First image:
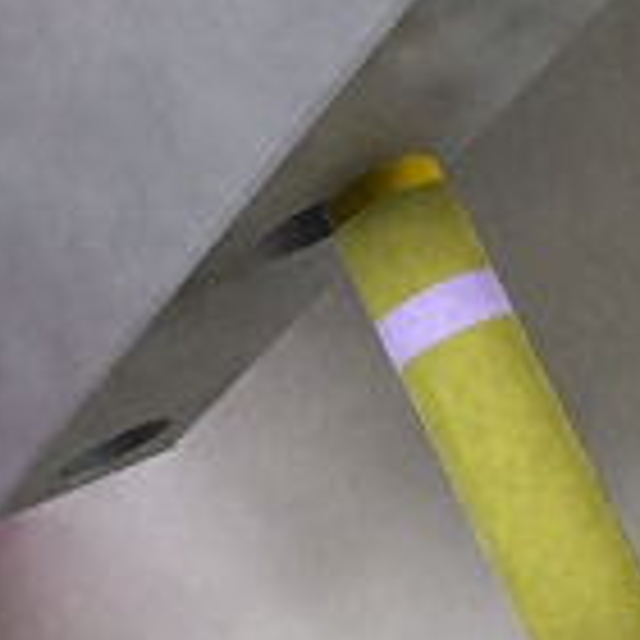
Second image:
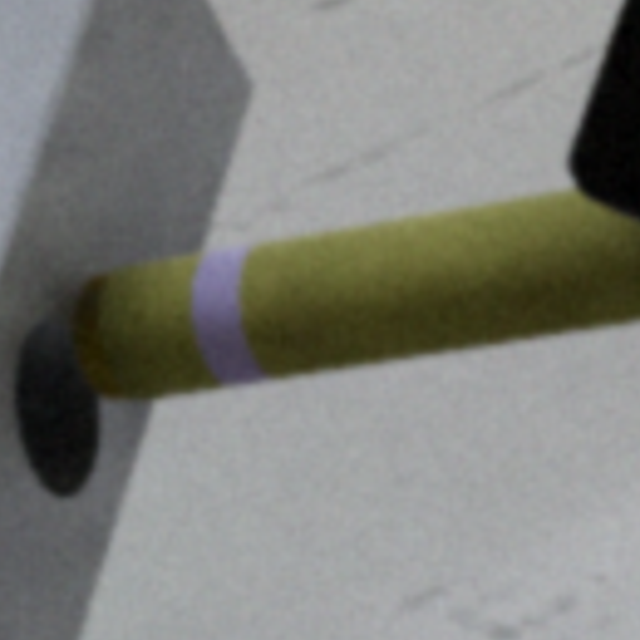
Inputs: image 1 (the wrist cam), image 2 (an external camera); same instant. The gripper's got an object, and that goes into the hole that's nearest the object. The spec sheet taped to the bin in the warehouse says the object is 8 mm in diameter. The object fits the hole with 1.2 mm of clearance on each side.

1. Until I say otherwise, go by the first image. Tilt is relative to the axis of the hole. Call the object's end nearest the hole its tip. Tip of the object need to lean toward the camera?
Yes
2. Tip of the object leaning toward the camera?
No
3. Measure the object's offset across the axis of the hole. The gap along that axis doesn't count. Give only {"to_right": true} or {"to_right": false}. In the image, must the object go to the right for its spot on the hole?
{"to_right": false}
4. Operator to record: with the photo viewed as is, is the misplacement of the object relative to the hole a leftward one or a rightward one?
Rightward
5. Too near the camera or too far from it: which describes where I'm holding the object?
Too near the camera.
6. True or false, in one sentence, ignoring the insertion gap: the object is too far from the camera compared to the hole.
False, it is not too far from the camera.
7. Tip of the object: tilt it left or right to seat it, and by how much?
Left by 2°
